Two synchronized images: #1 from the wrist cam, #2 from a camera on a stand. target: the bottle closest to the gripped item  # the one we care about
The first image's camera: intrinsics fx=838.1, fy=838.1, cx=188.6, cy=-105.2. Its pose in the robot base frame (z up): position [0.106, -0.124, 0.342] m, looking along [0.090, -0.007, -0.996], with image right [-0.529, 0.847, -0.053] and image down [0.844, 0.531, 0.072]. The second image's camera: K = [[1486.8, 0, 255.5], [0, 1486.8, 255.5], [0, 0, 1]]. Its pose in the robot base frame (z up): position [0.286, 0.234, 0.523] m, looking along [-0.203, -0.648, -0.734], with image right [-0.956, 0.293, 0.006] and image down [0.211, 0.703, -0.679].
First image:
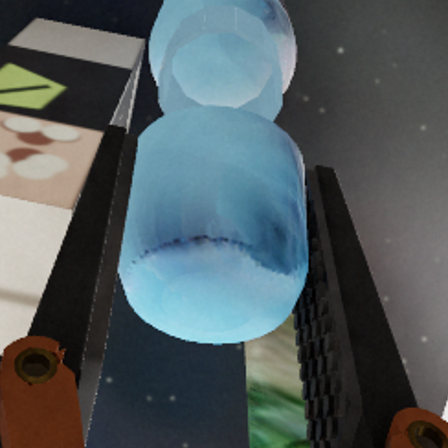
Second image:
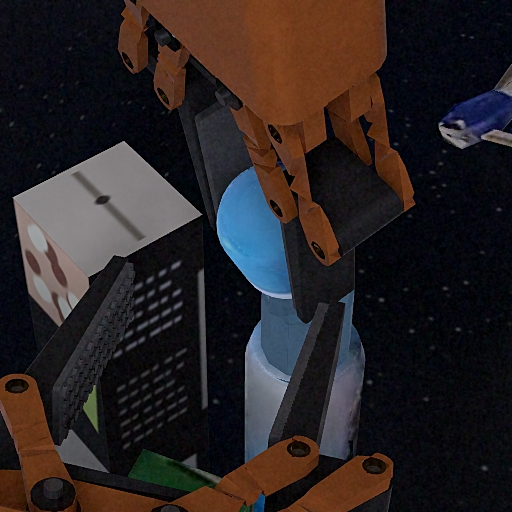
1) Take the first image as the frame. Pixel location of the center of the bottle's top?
(220,89)
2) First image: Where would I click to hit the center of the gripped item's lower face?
(217,169)
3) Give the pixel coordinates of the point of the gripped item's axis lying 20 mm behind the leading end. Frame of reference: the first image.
(212,246)
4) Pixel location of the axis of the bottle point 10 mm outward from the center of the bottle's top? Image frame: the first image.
(219,102)
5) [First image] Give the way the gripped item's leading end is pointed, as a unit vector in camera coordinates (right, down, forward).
[0.08, -0.50, 0.86]
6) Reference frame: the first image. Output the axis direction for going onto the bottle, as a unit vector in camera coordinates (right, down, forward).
[0.05, -0.07, 1.00]
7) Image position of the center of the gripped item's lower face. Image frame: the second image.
(293,245)
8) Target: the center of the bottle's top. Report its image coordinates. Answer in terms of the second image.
(308,291)
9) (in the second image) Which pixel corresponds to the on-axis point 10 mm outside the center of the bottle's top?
(309,272)
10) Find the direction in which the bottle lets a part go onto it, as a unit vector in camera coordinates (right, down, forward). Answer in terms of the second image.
[-0.01, 0.68, 0.73]
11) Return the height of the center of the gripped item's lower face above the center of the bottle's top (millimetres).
30.6
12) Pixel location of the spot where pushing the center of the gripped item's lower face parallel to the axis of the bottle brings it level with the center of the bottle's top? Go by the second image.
(291,305)
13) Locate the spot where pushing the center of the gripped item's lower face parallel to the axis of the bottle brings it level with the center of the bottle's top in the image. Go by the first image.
(219,122)
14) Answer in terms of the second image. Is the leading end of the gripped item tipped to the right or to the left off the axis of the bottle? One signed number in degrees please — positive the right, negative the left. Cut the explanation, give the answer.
17
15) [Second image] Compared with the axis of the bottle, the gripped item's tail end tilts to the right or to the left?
left
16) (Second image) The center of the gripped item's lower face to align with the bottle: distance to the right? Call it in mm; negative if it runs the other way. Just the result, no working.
5.5
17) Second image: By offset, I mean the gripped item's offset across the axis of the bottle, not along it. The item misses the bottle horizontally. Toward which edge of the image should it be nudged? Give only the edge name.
right
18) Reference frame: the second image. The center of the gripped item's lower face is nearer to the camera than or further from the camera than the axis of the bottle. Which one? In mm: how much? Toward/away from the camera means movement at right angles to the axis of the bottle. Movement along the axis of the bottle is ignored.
6.7 mm nearer
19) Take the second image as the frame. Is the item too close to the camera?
Yes.
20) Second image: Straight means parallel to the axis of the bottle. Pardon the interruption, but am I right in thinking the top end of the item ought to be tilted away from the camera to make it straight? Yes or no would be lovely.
Yes
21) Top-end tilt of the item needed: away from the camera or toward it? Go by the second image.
The top end needs tilting 20° away from the camera.
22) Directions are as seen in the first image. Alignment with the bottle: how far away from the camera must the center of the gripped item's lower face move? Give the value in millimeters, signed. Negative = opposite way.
-8.7
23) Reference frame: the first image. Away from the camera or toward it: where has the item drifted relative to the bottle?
Away from it
